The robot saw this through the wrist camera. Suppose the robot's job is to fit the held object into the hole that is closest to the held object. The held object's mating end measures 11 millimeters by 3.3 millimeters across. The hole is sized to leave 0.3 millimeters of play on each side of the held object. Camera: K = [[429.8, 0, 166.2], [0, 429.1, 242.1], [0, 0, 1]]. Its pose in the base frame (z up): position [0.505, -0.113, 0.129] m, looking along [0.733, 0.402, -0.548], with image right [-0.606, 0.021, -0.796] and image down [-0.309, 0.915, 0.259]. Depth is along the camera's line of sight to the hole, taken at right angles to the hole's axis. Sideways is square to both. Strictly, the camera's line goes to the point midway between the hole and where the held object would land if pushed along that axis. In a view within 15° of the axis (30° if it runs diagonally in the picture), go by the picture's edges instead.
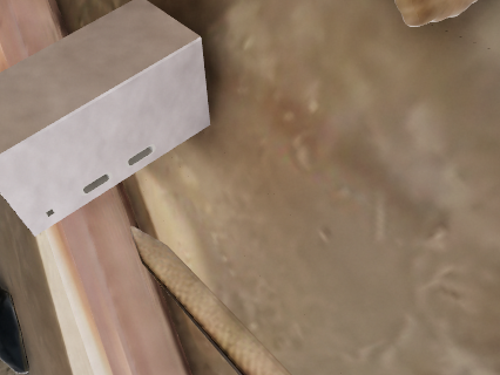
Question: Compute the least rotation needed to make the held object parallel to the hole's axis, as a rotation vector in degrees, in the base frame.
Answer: [2, 3, 1]

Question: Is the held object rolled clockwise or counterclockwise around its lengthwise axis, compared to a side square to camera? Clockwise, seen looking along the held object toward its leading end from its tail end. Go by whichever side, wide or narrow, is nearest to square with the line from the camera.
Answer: clockwise

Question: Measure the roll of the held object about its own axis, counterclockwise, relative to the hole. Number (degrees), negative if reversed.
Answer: -14

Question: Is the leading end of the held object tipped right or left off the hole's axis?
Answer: left

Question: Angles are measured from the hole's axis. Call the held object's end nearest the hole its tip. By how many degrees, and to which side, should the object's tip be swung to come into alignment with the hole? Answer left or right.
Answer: 3 degrees, right

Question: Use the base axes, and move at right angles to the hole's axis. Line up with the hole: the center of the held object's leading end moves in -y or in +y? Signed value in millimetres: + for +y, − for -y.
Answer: 2.7

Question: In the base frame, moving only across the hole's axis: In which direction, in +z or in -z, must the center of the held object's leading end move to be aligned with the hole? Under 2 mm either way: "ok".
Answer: -z

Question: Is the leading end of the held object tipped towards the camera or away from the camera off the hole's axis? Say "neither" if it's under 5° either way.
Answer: neither

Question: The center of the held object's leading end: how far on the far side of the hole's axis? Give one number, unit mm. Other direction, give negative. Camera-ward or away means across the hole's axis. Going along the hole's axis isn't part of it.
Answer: -4.2

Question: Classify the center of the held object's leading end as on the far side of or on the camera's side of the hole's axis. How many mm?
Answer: camera's side, 4.2 mm

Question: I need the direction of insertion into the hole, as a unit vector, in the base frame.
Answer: [0.92, -0.40, 0.00]

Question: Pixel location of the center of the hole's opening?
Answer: (96, 183)

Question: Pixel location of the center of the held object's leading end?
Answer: (131, 228)

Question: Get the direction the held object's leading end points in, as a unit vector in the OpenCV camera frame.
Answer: [-0.61, -0.64, 0.46]

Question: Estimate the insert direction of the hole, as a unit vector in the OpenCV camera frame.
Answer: [-0.56, -0.65, 0.51]

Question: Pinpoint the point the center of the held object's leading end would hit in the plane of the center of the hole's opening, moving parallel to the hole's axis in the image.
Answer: (90, 178)
